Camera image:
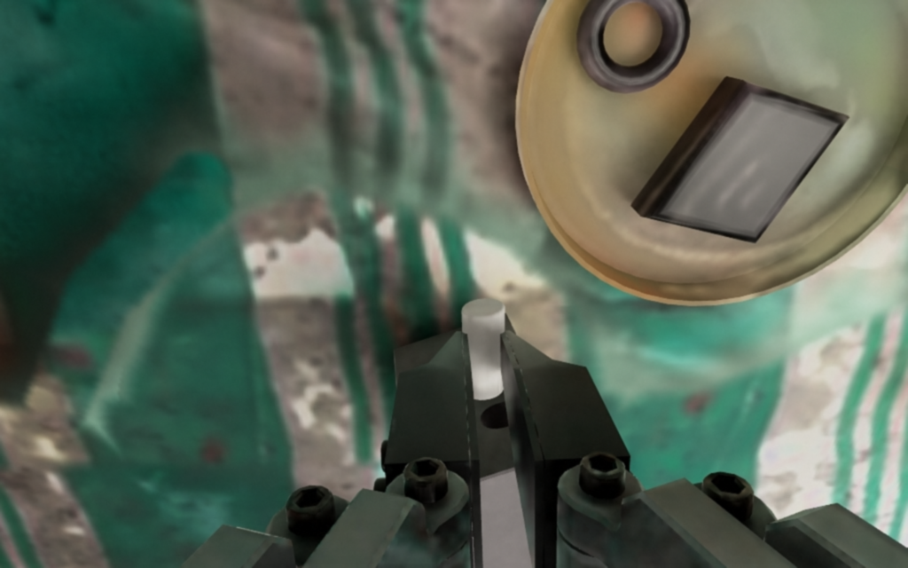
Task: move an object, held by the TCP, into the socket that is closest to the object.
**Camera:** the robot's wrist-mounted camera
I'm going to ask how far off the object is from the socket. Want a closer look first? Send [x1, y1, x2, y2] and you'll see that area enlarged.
[370, 260, 590, 480]
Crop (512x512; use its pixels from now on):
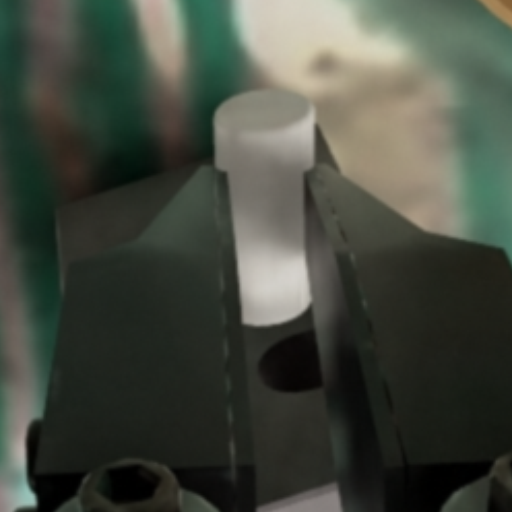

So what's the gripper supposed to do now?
Swing the object's tail end 11° to the left and 2° further from the camera, pivoting on its leading end. Move the object 2.5 mm to the right and 2.3 mm further from the camera. Then push it straight in.

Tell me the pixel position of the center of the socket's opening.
(310, 358)

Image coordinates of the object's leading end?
(266, 301)

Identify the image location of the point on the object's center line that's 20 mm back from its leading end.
(253, 129)

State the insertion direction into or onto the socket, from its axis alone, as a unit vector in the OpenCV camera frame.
[0.28, 0.87, 0.41]

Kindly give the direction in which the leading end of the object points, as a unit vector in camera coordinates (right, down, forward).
[0.08, 0.89, 0.44]

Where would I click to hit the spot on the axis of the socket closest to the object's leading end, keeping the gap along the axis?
(285, 281)

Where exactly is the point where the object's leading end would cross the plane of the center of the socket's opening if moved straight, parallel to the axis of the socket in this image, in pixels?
(291, 379)

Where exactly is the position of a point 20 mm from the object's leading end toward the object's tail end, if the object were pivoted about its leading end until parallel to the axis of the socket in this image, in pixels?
(211, 134)

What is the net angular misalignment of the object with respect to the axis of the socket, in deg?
11°
